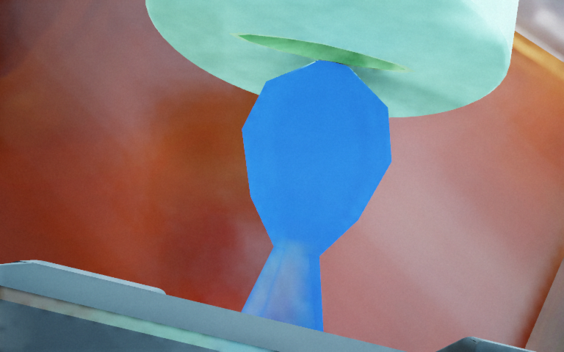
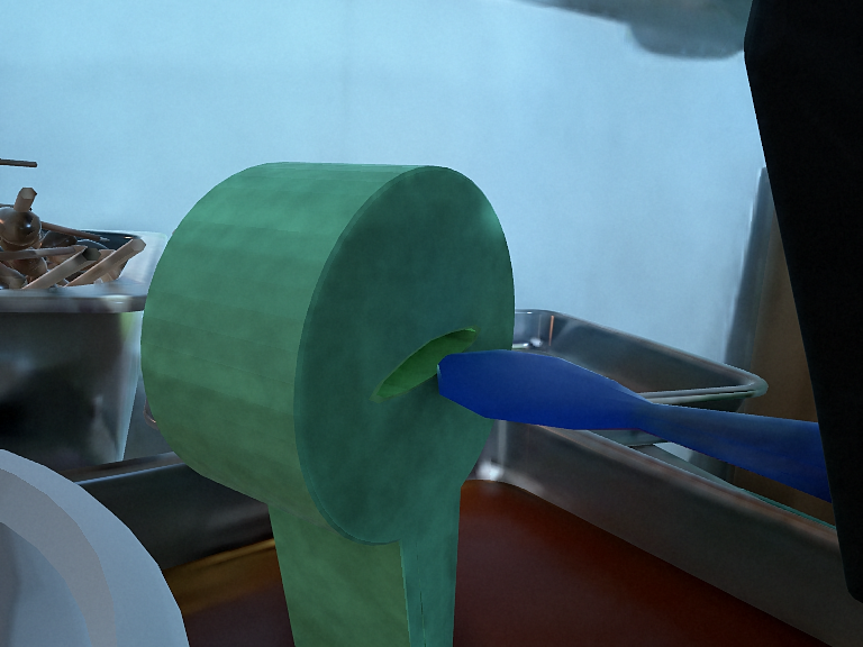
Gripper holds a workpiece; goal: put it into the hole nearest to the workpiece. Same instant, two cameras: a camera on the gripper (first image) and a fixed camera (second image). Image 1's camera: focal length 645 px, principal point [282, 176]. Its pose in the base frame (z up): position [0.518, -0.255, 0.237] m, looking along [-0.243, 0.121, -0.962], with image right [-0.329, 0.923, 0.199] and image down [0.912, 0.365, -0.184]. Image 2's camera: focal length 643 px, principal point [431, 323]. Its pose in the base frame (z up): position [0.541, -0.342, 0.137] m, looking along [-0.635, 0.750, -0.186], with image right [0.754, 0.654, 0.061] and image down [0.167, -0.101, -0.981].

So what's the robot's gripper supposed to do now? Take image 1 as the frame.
Swing the workpiece's tail end 2.2 degrees towards the camera, pivoting on its leading end. Move the workpiece 3.2 mm left and 1.7 mm towards the camera. Then guide it straight in.
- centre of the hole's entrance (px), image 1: [321, 52]
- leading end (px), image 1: [333, 64]
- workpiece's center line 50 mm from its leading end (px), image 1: [286, 282]
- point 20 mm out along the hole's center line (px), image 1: [303, 135]
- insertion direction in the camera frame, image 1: [0.21, -0.95, 0.22]
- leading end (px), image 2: [446, 362]
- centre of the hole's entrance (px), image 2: [431, 358]
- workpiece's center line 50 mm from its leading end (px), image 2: [684, 425]
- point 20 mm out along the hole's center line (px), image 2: [516, 377]
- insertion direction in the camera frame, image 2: [-0.83, -0.15, 0.53]
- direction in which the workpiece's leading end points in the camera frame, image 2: [-0.83, -0.19, 0.52]
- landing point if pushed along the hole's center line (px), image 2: [440, 360]
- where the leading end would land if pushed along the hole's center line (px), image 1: [334, 58]
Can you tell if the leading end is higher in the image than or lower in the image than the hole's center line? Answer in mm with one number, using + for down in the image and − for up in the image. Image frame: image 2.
0.1
